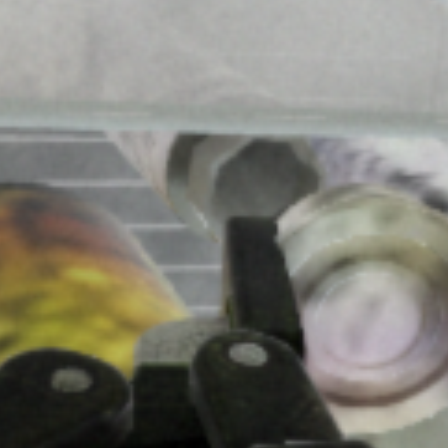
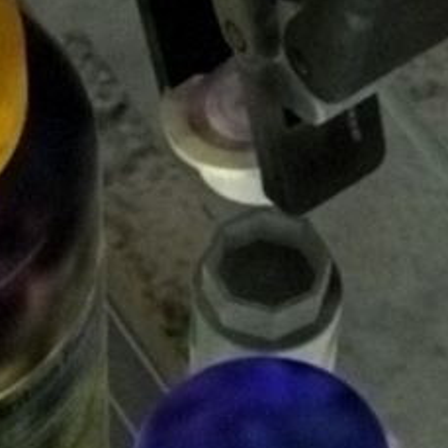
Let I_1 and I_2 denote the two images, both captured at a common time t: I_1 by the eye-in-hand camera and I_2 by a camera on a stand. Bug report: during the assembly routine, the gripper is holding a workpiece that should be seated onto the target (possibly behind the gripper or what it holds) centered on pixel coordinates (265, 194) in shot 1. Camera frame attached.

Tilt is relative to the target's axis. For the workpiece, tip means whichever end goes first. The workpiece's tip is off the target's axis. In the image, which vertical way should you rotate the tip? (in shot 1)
Down
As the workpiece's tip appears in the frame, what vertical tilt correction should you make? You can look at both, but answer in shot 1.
Tip tilted down
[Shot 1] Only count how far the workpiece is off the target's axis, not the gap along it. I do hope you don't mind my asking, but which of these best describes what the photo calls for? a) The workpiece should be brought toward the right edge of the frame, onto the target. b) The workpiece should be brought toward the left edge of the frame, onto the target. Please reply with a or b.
a
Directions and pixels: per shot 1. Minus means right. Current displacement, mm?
0.6 mm
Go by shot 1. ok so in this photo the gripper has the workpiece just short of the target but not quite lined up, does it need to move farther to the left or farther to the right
farther to the right
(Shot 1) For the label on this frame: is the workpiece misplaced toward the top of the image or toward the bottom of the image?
Top
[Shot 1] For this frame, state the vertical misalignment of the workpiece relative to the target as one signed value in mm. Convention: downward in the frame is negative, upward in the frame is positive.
+0.9 mm
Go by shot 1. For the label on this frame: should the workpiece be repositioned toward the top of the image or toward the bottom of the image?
Bottom
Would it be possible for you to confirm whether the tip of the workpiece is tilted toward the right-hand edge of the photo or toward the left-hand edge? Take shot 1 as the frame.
It is tilted toward the right-hand edge.
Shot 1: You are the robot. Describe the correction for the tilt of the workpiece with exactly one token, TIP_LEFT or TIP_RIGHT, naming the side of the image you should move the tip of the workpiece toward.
TIP_LEFT
